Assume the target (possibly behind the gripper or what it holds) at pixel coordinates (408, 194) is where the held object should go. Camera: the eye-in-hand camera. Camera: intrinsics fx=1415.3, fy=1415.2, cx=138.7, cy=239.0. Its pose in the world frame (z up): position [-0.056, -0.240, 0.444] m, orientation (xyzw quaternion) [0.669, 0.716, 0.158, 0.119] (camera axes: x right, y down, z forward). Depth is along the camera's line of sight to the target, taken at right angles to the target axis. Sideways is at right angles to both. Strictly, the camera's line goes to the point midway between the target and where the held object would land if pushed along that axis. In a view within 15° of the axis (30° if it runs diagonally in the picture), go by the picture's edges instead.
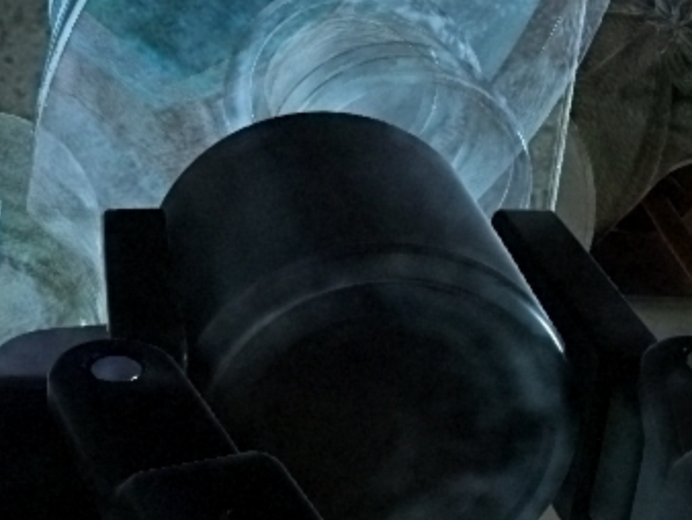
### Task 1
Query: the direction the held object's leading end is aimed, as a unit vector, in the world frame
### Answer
[0.00, 0.00, -1.00]

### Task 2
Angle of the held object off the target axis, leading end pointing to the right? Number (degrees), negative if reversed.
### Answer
0

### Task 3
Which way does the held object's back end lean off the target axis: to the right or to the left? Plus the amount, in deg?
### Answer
0°

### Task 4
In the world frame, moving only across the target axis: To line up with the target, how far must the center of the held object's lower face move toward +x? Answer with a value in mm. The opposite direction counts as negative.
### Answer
-3.6

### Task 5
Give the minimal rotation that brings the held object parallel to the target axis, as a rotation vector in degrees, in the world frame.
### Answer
[0, 0, 0]

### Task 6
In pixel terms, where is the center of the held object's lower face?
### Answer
[314, 267]

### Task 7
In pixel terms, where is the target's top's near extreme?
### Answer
[357, 86]

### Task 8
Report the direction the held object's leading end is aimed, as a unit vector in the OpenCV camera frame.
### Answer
[-0.04, -0.38, 0.92]

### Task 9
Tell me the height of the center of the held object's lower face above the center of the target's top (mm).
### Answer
18.8 mm

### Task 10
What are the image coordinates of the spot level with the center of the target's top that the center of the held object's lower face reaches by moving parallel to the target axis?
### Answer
[293, 212]
